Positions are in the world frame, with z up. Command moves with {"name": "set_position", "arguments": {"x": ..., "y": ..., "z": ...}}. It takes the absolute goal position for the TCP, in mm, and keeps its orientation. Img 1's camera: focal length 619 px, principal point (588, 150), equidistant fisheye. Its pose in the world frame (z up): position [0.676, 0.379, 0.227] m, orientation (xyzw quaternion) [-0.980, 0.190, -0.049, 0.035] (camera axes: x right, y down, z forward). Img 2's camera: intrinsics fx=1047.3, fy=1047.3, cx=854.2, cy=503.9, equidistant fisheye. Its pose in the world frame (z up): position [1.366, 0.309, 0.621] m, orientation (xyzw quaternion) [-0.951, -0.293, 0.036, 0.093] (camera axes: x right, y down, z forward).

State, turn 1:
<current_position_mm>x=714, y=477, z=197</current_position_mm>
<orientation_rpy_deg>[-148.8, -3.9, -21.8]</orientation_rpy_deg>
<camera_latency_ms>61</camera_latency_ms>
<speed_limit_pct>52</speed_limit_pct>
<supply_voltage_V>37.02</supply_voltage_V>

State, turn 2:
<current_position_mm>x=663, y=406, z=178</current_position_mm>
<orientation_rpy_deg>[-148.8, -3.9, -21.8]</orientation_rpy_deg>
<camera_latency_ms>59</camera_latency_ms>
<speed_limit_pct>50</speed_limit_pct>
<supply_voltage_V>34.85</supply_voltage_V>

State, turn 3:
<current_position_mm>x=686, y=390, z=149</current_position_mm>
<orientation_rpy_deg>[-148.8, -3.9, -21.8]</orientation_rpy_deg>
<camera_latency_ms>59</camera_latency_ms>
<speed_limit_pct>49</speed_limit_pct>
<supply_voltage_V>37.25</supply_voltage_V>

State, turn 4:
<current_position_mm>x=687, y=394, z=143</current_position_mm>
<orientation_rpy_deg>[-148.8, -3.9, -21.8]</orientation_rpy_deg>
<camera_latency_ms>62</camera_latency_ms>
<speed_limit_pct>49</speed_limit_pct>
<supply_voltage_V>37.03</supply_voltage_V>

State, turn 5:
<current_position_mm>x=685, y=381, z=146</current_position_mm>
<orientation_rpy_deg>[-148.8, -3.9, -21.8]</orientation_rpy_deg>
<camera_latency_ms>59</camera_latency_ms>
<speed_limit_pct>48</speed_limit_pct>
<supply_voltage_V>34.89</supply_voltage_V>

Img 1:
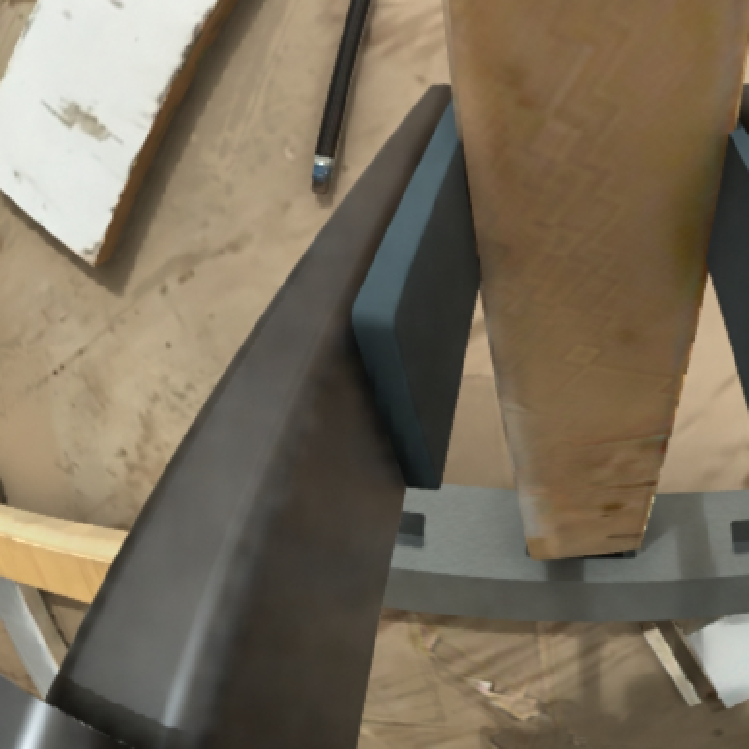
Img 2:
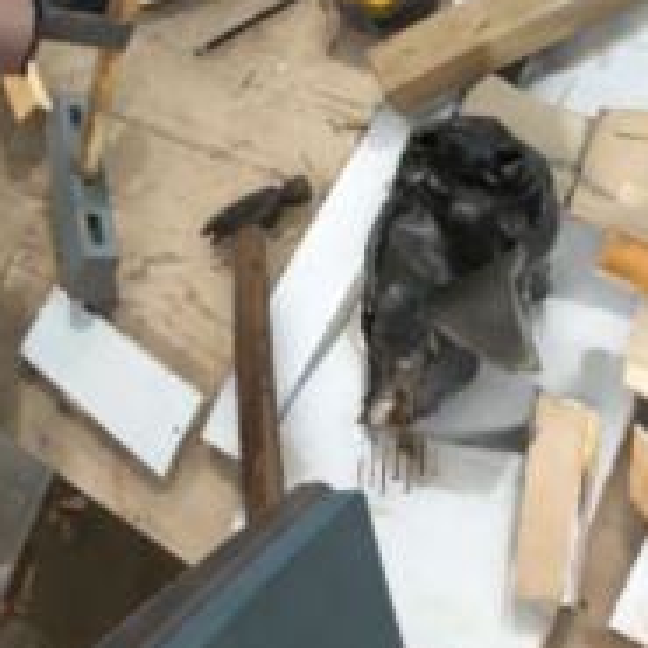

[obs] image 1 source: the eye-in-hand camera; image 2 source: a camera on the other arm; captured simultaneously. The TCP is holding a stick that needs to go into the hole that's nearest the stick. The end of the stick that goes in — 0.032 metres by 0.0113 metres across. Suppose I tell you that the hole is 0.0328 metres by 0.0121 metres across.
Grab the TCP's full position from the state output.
x=685, y=381, z=146
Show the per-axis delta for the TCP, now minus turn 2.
x=22, y=-25, z=-32
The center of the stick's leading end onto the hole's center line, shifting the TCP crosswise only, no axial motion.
{"name": "set_position", "arguments": {"x": 685, "y": 382, "z": 145}}
